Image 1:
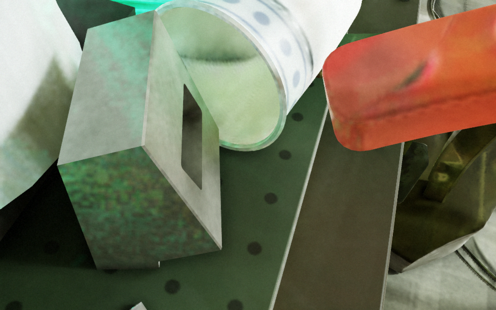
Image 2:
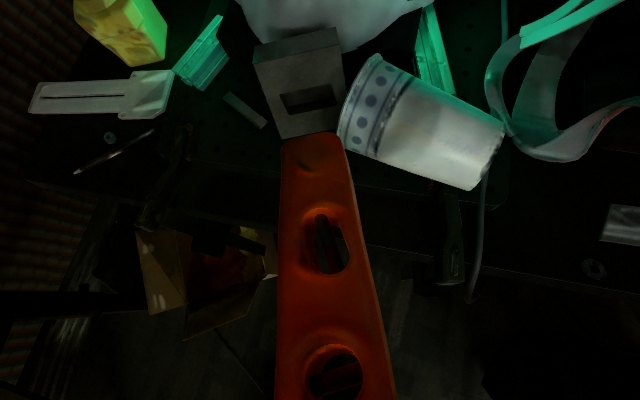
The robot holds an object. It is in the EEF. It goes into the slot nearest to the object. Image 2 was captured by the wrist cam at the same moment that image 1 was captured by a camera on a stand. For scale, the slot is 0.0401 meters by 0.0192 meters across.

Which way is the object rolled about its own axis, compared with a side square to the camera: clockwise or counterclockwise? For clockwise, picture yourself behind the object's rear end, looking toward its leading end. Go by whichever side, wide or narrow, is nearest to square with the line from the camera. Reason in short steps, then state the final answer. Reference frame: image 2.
Across its leading end, its midline runs from [293, 147] to [333, 140]
Square to the camera, that would run from [293, 145] to [333, 142]
So it's rolled about 7° counterclockwise
Answer: Counterclockwise
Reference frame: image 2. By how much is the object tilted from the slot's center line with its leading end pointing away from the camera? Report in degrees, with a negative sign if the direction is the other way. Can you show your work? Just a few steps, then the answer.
Leading end at [313, 143]
50 mm back along its center line: [319, 206]
If it were straight, that would be at [318, 206]
The difference has a component of 0.2 px closer to the camera
At about 1.14 px/mm, that's 0.2 / 1.14 = 0.2 mm
Its rear end leans asin(0.2 / 50) = 0° that way
Answer: 0
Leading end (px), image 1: [327, 103]
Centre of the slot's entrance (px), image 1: [192, 135]
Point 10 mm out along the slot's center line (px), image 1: [219, 129]
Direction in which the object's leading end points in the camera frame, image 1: [-0.96, 0.22, 0.18]
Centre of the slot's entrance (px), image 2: [308, 100]
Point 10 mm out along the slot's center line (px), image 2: [309, 108]
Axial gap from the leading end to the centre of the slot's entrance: 48.7 mm
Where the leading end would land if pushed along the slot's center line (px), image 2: [309, 100]
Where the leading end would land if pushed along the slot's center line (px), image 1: [192, 134]
